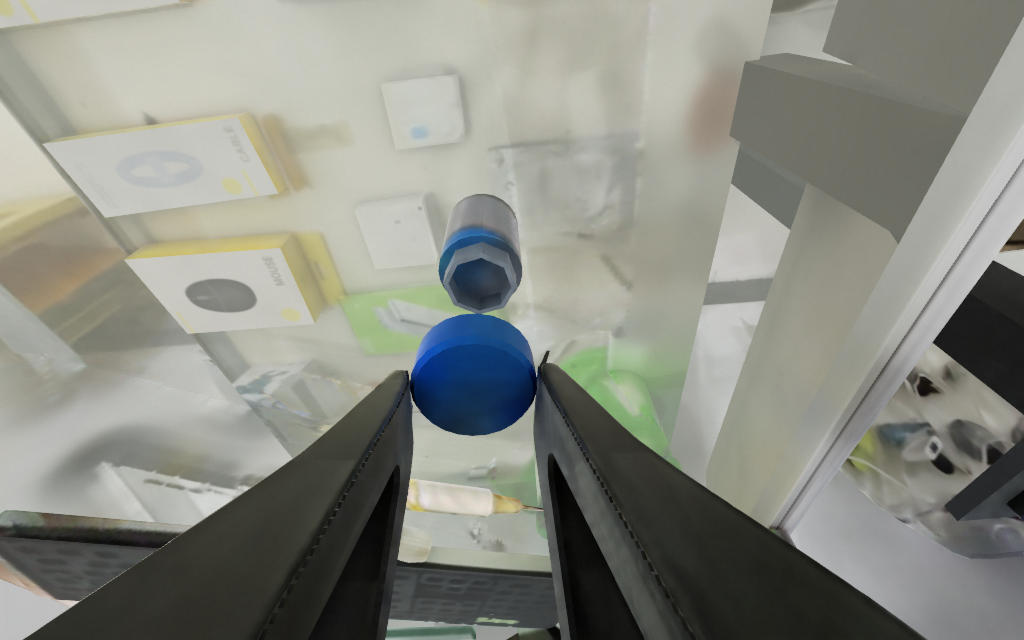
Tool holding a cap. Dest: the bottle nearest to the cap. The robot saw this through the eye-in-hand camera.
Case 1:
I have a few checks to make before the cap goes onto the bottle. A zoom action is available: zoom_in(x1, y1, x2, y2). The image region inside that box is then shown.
zoom_in(370, 200, 630, 460)
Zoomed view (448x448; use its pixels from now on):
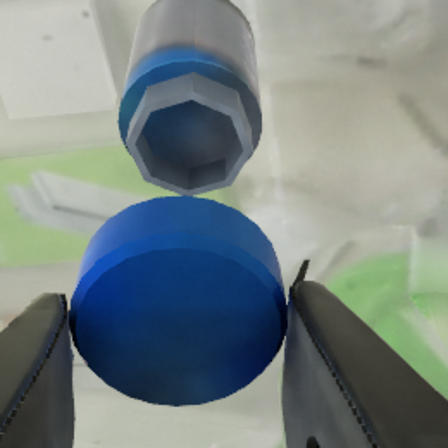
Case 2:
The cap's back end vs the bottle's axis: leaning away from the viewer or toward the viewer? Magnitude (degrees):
toward, 8.6°
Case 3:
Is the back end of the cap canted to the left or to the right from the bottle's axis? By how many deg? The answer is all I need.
right, 0.8°
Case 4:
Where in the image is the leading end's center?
(180, 282)
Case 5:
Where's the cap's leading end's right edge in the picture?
(280, 286)
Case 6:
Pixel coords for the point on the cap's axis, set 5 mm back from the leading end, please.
(180, 307)
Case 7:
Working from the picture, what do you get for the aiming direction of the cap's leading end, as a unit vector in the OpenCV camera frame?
[-0.06, -0.51, 0.86]
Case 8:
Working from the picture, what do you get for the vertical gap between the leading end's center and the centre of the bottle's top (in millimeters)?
31.5 mm
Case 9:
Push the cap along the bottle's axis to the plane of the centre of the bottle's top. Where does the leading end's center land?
(188, 146)
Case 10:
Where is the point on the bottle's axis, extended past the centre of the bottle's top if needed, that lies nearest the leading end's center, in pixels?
(182, 283)
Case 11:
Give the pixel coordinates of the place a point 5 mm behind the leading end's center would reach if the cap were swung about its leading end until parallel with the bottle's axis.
(179, 311)
